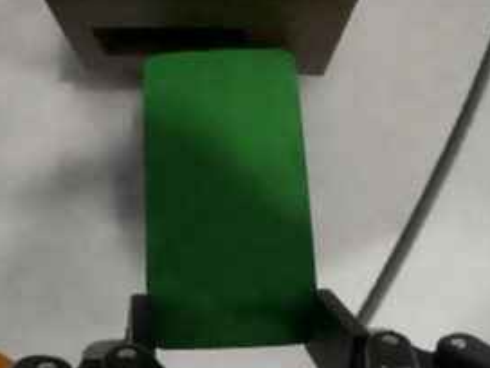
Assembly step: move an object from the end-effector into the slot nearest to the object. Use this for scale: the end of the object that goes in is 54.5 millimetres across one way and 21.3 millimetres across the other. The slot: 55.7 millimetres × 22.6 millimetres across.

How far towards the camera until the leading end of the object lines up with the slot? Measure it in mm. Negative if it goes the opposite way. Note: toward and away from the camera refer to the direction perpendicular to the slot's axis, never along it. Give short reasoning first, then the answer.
Leading end at [218, 62], slot at [170, 41]
Gap along the axis ≈ 4.9 mm
Pushed straight in, it lands at [218, 51]
Its miss has a component of 7.1 px farther from the camera
Scale that way ≈ 1.23 px/mm
Offset = 7.1 / 1.23 = 5.8 mm
So: 5.8
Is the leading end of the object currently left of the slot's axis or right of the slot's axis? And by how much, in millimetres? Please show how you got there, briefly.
Leading end at [218, 62], slot at [170, 41]
Gap along the axis ≈ 4.9 mm
Pushed straight in, it lands at [218, 51]
Its miss has a component of 49.0 px right
Scale that way ≈ 2.68 px/mm
Offset = 49.0 / 2.68 = 18.3 mm
So: right, 18.3 mm
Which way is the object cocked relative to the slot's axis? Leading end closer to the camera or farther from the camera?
farther
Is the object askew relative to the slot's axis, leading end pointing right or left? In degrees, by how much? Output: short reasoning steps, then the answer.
Leading end at [218, 62]
50 mm back along its center line: [226, 191]
If it were straight, that would be at [214, 192]
The difference has a component of 11.9 px right
At about 2.86 px/mm, that's 11.9 / 2.86 = 4.2 mm
Its back end leans asin(4.2 / 50) = 5° that way, so its leading end points left
So: left, 5°
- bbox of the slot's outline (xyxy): [90, 28, 247, 57]
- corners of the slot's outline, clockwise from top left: [90, 28], [247, 28], [244, 57], [102, 55]
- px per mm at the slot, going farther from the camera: 1.3
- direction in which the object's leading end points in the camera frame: [-0.03, -0.98, 0.18]
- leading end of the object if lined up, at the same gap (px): [169, 53]
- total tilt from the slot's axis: 5°
